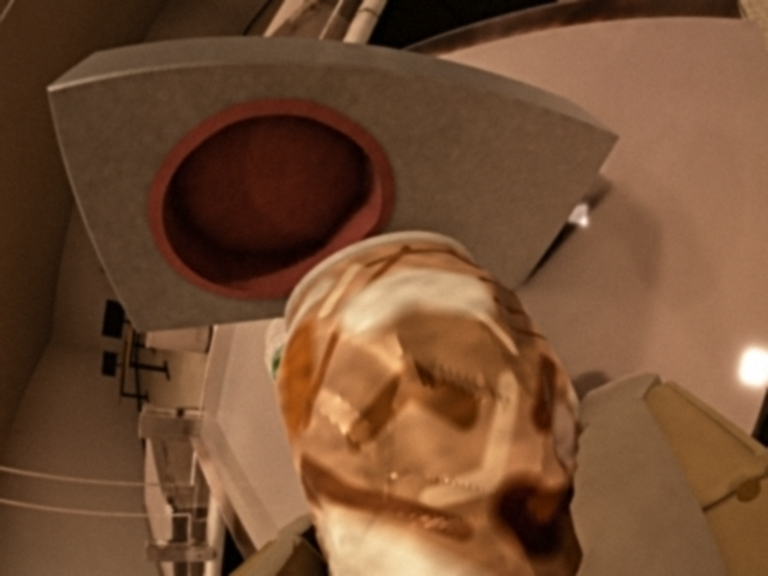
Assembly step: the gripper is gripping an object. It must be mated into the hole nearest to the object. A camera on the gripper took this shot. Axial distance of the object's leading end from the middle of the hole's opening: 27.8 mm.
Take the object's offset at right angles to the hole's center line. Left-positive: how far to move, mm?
23.1 mm
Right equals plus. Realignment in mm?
-23.1 mm
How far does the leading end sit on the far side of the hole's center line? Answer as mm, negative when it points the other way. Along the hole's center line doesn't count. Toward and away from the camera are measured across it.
+16.7
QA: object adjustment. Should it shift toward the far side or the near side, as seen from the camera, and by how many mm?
Near side, 16.7 mm
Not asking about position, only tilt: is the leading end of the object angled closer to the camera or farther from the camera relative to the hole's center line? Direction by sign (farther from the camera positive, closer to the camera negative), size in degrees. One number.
+1
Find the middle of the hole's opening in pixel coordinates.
(273, 219)
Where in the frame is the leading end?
(383, 305)
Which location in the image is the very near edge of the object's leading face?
(375, 234)
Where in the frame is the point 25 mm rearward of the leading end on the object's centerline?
(414, 386)
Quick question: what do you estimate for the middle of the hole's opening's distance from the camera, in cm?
10.2 cm
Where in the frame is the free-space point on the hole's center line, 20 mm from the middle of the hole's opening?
(281, 270)
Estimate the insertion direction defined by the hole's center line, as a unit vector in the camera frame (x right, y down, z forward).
[-0.31, -0.76, 0.57]
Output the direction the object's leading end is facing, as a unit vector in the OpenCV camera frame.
[-0.29, -0.75, 0.59]
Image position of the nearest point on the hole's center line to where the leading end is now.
(286, 295)
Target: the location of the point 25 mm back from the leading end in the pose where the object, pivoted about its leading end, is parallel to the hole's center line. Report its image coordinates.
(415, 386)
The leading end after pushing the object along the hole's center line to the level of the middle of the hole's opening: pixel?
(357, 237)
